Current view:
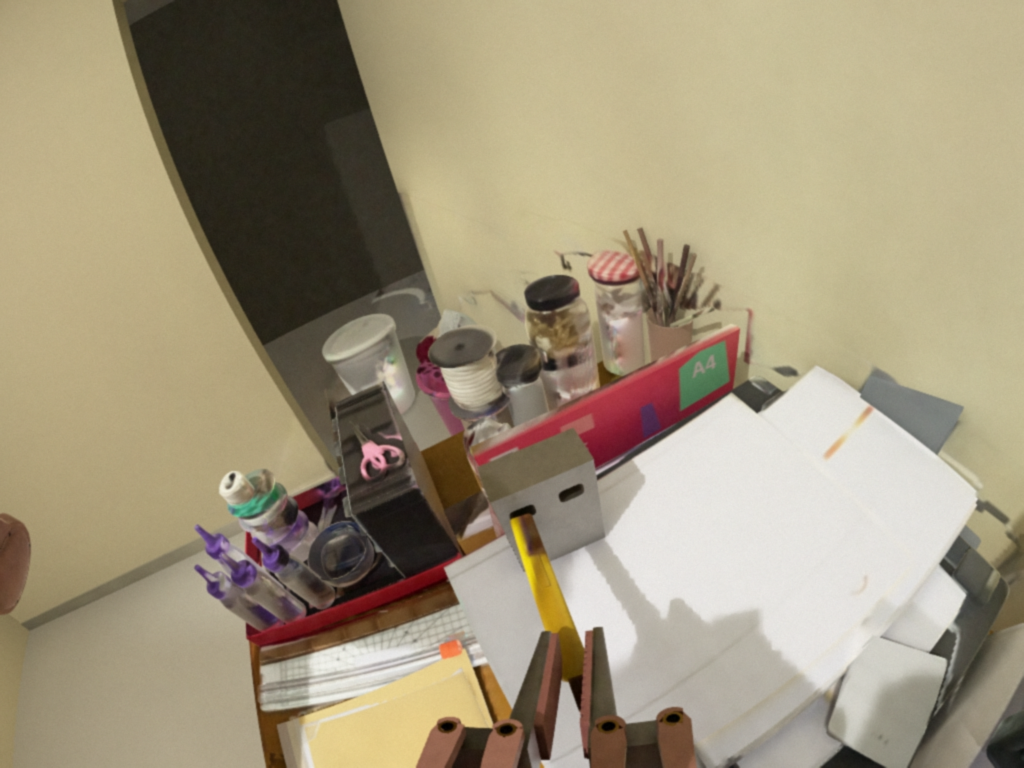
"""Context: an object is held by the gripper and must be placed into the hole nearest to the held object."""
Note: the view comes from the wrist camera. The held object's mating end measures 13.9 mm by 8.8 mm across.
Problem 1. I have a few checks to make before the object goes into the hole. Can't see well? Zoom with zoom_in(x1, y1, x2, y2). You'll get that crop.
zoom_in(440, 460, 570, 590)
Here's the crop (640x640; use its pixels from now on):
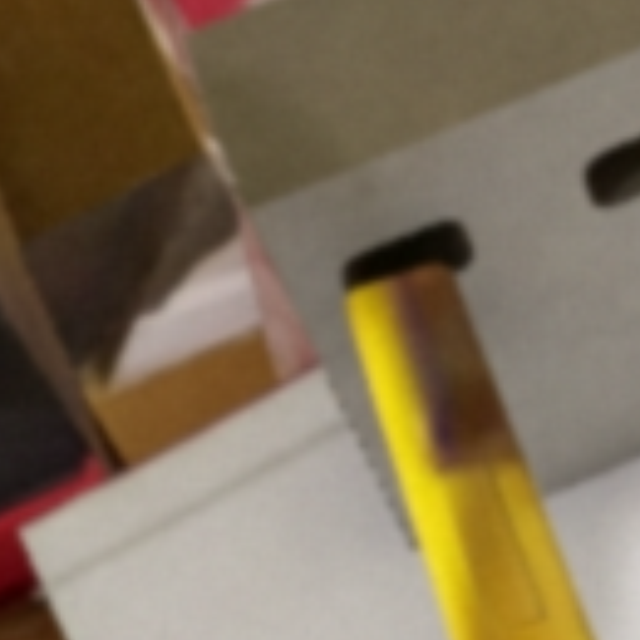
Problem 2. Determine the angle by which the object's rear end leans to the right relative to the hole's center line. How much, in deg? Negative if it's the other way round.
-2
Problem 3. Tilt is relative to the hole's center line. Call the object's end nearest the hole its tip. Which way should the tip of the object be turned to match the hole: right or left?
Left
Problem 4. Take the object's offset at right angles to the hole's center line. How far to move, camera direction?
8.4 mm away from the camera.
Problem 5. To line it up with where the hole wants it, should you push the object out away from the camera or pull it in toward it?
Push out
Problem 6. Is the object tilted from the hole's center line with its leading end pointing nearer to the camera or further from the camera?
further
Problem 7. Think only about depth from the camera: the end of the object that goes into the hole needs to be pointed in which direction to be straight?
Toward the camera
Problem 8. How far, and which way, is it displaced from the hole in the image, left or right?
2.3 mm left
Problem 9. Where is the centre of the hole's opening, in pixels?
[408, 264]
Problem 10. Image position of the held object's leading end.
[399, 290]
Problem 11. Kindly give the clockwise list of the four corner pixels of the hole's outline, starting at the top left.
[334, 263], [460, 212], [479, 264], [357, 314]
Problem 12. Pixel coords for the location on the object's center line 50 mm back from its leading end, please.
[502, 585]
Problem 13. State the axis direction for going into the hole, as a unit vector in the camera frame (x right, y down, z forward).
[-0.30, -0.54, 0.79]
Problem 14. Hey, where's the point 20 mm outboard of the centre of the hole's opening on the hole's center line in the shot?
[459, 383]
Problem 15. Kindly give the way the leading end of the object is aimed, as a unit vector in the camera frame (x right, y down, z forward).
[-0.20, -0.38, 0.90]
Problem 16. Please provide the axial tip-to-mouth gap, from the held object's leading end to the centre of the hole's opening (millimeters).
9.4 mm
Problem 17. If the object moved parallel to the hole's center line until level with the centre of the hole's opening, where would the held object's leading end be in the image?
[376, 235]
